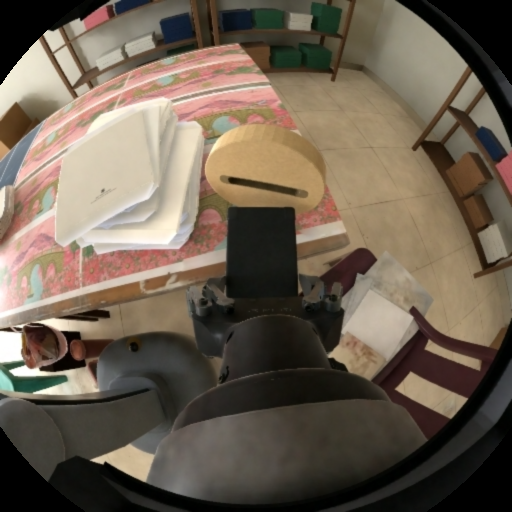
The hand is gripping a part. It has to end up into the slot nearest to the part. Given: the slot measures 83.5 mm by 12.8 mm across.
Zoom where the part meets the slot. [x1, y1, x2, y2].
[170, 160, 350, 340]
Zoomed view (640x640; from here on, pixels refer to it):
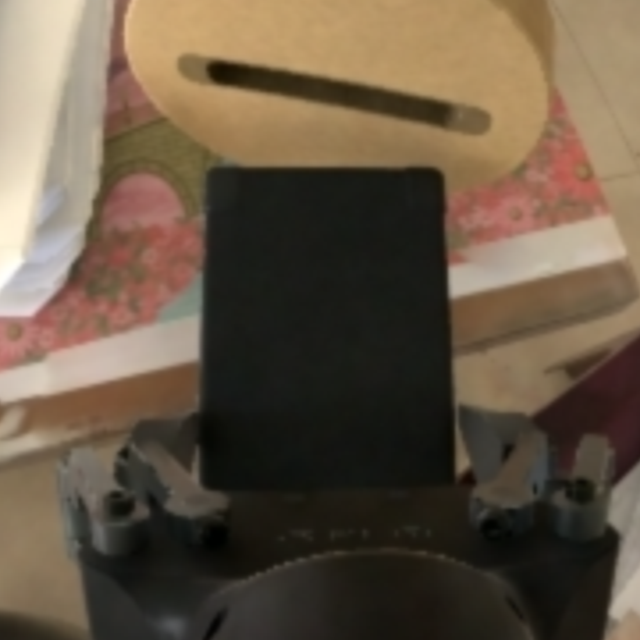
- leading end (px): [324, 166]
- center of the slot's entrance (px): [332, 92]
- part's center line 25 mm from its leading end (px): [325, 235]
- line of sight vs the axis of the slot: 55 deg
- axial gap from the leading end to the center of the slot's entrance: 1.53 cm
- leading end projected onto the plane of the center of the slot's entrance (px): [333, 129]
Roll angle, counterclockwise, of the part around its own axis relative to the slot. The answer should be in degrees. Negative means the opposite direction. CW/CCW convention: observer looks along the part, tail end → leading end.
-1
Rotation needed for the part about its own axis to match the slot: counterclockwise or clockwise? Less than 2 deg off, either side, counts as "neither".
neither
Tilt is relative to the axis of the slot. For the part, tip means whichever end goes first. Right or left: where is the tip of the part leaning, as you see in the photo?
left
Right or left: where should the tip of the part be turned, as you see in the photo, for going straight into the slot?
right
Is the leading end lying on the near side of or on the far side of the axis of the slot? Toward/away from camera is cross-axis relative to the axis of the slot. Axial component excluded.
far side
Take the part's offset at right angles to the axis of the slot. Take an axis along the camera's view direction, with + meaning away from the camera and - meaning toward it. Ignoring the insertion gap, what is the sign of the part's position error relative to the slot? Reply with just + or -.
+
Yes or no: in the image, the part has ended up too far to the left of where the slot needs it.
No
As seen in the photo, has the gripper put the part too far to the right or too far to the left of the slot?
It has put it too far to the right.
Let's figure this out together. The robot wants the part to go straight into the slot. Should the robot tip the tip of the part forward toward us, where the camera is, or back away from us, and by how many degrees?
Back away from us, 3 degrees.
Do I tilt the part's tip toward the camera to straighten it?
No.
